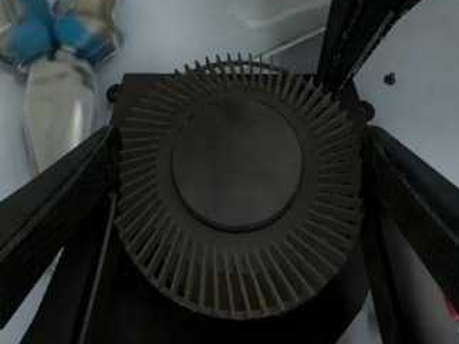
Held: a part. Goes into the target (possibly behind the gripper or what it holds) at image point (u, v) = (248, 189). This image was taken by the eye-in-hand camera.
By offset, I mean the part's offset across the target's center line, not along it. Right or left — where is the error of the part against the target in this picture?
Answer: Left
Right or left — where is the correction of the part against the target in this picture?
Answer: Right
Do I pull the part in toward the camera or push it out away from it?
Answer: Push it out away from the camera, 2.8 mm.
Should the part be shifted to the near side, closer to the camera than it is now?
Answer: No
